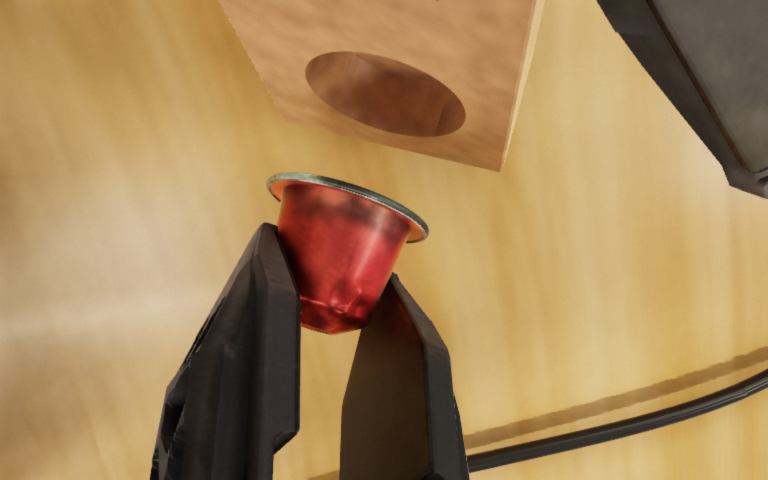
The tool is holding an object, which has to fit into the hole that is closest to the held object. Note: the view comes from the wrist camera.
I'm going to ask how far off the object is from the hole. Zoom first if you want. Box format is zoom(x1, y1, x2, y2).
zoom(120, 10, 590, 480)
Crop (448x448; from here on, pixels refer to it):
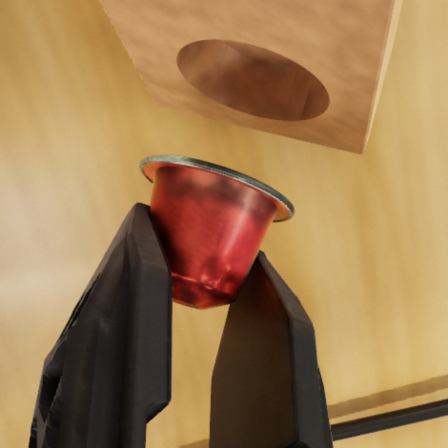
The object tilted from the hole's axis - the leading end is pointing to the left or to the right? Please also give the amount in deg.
0°
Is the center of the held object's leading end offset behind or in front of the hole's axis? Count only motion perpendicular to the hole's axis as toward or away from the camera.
In front
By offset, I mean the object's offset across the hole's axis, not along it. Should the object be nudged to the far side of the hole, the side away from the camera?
Yes
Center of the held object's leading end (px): (217, 187)
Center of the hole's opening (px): (252, 84)
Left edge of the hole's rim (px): (176, 59)
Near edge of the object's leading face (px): (224, 165)
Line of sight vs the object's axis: 75°
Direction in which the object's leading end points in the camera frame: [0.29, -0.93, 0.22]
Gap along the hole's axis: 28.7 mm
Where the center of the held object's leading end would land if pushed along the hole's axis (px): (253, 76)
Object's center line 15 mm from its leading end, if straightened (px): (198, 249)
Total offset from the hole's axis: 4.1 mm
